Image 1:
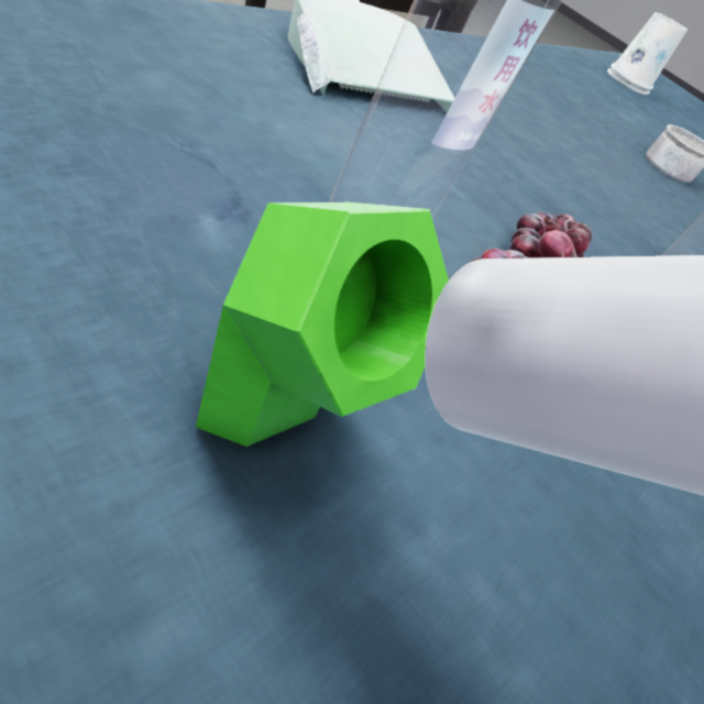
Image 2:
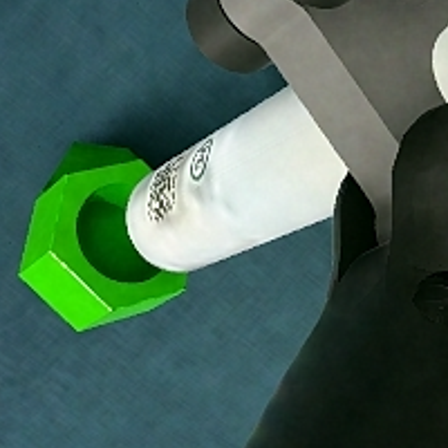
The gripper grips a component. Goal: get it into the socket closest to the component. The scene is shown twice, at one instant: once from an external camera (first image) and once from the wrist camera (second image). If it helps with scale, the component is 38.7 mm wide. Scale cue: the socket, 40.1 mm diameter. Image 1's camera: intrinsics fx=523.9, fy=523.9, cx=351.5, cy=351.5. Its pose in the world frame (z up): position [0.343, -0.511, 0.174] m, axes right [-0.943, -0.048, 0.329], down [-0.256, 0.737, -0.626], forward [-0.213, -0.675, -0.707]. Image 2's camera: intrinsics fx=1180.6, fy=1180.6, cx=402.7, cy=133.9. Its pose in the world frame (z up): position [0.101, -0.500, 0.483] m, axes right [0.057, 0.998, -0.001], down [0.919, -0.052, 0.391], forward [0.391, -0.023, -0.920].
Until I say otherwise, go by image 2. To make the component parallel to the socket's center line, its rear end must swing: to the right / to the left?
right

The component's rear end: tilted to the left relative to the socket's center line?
yes

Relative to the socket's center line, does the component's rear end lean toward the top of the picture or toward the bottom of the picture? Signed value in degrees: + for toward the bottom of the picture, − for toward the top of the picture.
7.5

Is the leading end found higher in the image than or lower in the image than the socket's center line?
lower

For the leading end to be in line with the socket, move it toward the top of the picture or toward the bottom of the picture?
up
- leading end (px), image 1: (477, 345)
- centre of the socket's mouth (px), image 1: (387, 312)
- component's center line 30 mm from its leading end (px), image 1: (615, 363)
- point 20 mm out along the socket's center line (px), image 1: (445, 328)
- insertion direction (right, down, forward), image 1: [-0.69, -0.25, 0.68]
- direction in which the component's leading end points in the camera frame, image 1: [-0.68, -0.11, 0.73]
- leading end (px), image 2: (177, 219)
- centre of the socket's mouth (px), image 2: (126, 232)
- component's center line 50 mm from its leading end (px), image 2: (231, 192)
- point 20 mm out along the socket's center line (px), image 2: (148, 217)
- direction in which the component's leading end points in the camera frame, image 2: [-0.51, 0.24, 0.83]
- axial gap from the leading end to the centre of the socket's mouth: 34.0 mm
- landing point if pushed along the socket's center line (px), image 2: (139, 245)
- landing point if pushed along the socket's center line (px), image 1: (370, 315)

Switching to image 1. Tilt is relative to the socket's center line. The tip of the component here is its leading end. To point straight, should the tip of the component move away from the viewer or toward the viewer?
toward

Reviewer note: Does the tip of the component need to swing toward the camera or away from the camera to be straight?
The tip needs to swing 3.8° toward the camera.
